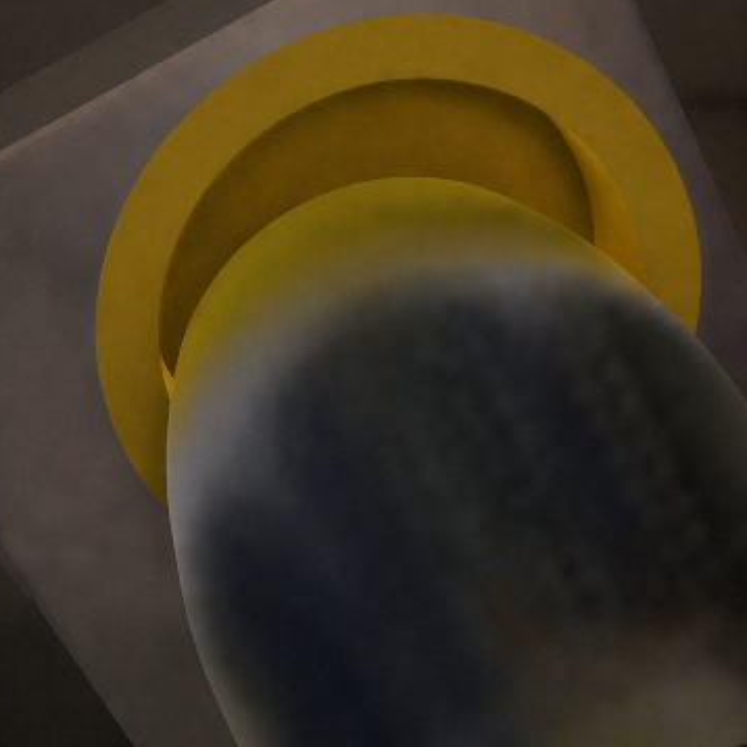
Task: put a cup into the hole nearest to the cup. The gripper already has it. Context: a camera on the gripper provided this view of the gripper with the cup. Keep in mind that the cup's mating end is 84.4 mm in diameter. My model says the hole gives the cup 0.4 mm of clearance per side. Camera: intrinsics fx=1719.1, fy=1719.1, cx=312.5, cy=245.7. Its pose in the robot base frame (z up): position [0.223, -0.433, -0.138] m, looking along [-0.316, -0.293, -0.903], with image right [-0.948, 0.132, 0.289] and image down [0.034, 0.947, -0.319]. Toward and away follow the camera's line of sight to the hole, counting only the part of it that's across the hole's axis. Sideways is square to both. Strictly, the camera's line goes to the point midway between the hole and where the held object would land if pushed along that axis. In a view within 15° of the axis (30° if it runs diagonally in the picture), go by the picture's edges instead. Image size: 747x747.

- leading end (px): (397, 392)
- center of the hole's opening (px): (406, 320)
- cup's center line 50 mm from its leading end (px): (470, 529)
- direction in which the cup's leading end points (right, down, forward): [-0.17, -0.32, 0.93]
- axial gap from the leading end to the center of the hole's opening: 0.19 cm
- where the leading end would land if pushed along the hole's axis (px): (395, 388)
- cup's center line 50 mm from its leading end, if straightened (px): (474, 532)
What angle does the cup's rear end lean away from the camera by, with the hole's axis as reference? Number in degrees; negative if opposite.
-1
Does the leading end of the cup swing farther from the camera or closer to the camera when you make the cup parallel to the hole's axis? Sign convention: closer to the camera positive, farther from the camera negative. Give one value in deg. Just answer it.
1
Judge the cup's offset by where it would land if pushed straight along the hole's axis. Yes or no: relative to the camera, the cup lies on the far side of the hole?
Yes
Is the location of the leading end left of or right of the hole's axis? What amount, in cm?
left, 0.76 cm
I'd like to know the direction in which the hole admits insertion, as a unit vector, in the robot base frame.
[-0.14, -0.60, -0.78]
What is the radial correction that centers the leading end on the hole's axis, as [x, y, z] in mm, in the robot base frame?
[-0.9, -9.9, 7.8]
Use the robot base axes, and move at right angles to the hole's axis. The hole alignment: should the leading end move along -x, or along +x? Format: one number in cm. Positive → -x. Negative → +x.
0.09
